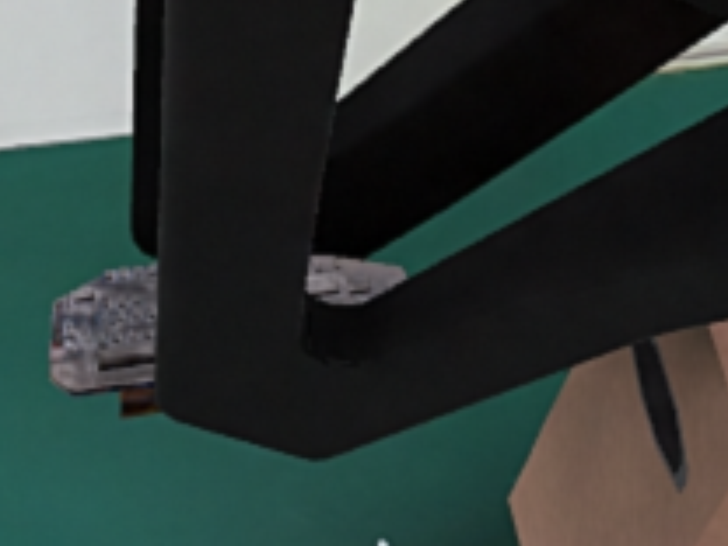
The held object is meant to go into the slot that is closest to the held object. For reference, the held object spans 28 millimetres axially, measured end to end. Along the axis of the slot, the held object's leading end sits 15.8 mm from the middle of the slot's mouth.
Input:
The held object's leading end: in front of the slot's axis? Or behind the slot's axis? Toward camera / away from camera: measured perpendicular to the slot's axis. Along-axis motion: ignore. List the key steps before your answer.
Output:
Leading end at (411, 291), slot at (655, 390)
Gap along the axis ≈ 15.8 mm
Pushed straight in, it lands at (598, 293)
Its miss has a component of 57.5 px away from the viewer
Scale that way ≈ 5.03 px/mm
Offset = 57.5 / 5.03 = 11.4 mm
=> behind
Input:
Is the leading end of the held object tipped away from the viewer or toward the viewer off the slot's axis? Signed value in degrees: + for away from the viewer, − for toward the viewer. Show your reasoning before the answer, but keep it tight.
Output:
If it were straight, the held object would be seen about 72° from end-on
It's seen about 82° from end-on
Its rear end leans 82 - 72 = 10° away from the viewer, so its leading end points toward the viewer
=> -10
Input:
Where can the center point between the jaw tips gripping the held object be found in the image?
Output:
(229, 343)
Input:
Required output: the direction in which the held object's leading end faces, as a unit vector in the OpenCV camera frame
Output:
[0.97, -0.16, 0.18]
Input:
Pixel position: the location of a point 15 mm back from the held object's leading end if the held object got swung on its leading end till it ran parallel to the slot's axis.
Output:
(222, 288)
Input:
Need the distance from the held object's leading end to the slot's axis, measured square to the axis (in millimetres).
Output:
13.7
